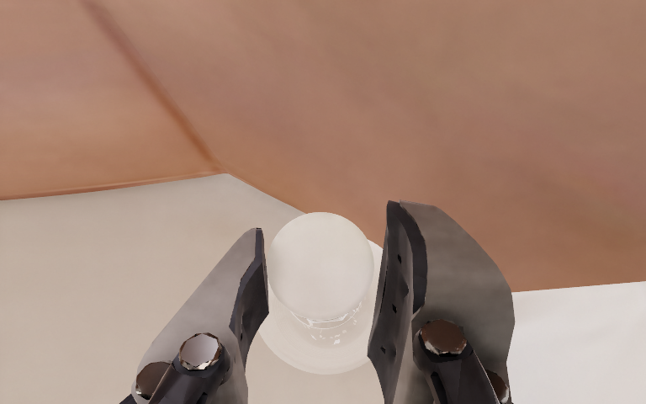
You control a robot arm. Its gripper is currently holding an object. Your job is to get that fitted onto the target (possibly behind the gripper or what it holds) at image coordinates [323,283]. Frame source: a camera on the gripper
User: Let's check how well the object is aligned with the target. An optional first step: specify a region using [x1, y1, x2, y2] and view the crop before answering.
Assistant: [260, 170, 450, 360]
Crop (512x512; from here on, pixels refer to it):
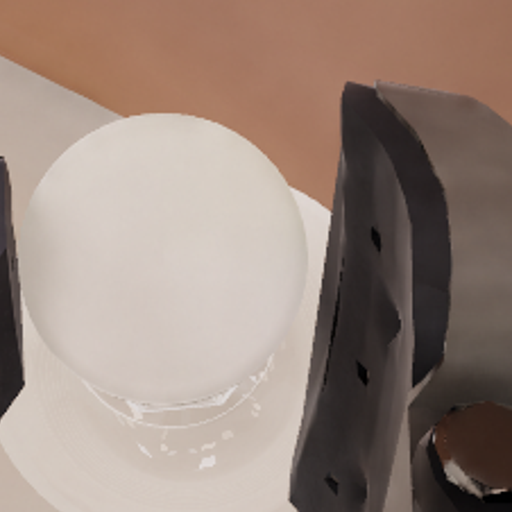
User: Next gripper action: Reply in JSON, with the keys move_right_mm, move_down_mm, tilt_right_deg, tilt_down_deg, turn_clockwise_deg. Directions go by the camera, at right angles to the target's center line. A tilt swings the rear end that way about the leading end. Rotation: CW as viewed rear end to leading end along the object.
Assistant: {"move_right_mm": 0.8, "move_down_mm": 4.4, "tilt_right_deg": 0, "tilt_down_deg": -1, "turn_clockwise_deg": 0}
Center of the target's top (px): (171, 306)
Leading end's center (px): (164, 268)
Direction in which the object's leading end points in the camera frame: [0.01, 0.24, 0.97]
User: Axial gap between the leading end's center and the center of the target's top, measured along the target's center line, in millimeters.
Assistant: Hard to tell when looking along the axis: roughly 0 to 7 mm. A side view would help.
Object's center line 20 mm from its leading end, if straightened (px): (162, 247)
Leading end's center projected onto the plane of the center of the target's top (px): (164, 269)
